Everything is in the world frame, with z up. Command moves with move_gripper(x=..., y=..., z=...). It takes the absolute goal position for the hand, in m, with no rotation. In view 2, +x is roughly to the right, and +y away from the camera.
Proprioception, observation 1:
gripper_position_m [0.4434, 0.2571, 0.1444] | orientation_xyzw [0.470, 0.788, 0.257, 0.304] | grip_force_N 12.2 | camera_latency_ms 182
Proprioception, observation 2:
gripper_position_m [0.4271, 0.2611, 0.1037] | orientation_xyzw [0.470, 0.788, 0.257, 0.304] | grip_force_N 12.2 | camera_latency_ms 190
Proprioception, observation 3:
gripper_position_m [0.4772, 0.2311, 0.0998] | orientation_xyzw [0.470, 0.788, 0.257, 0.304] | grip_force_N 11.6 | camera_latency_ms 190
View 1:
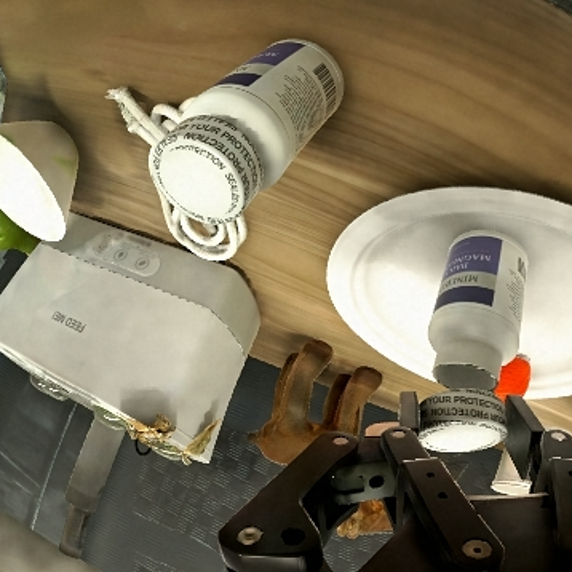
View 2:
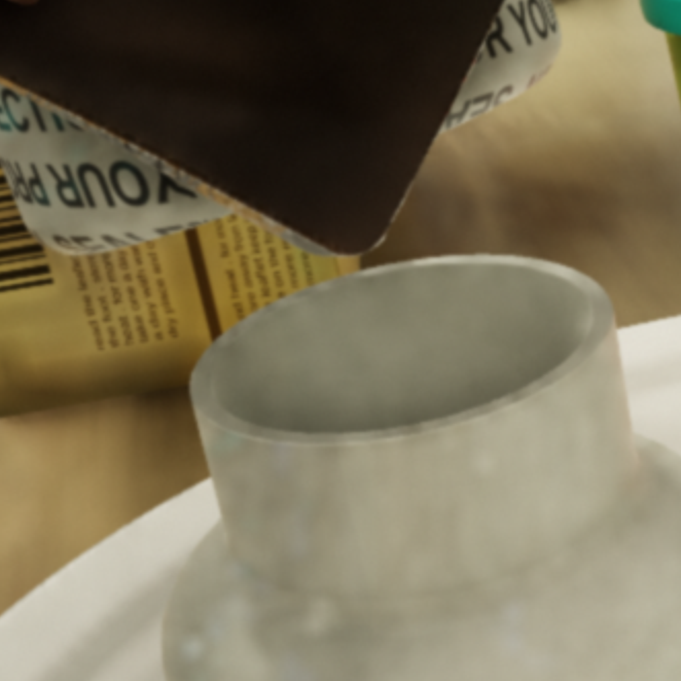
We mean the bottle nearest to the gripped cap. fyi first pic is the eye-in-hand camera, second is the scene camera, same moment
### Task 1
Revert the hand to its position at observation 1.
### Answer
move_gripper(x=0.4434, y=0.2571, z=0.1444)

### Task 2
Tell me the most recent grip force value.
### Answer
11.6 N

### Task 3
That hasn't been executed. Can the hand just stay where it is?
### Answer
move_gripper(x=0.4772, y=0.2311, z=0.0998)

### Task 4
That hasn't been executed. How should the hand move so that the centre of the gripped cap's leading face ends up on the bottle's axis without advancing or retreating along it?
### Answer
move_gripper(x=0.4809, y=0.2326, z=0.0998)
